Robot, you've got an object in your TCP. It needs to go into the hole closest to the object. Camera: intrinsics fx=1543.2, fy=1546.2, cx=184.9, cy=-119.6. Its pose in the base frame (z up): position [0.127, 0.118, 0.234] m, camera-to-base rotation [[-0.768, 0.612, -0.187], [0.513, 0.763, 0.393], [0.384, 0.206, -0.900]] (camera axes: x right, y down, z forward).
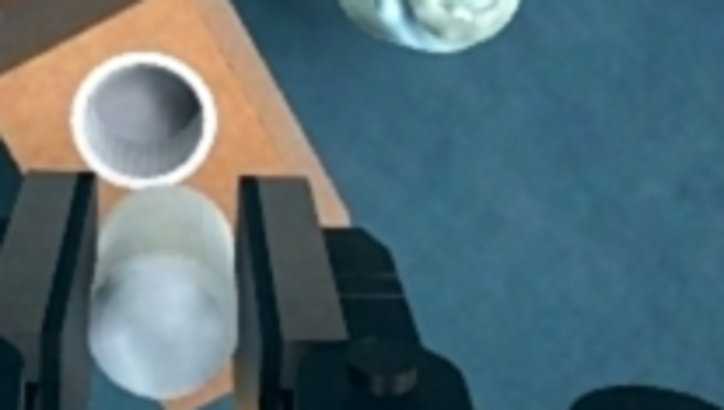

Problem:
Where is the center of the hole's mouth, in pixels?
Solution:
(143, 121)

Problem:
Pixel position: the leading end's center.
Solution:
(165, 245)

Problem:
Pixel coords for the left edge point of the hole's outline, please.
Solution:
(82, 117)

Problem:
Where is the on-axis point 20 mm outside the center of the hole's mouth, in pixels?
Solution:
(138, 182)

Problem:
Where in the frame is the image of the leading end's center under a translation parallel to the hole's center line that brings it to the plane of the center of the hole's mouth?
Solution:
(169, 134)

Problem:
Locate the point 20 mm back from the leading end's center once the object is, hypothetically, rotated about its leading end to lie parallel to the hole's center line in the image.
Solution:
(161, 335)

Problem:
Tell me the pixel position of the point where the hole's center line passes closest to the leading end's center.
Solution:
(134, 229)

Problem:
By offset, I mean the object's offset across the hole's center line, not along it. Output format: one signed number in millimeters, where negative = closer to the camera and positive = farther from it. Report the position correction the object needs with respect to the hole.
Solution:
-1.6

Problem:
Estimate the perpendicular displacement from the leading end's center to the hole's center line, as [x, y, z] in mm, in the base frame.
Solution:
[1.5, -3.2, -1.3]

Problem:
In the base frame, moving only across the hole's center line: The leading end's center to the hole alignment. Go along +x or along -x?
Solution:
+x

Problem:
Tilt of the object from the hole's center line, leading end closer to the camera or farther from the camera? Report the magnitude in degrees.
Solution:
Farther, 3 degrees

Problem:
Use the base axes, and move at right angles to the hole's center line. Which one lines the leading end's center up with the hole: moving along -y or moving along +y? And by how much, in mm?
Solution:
-y, 3.2 mm
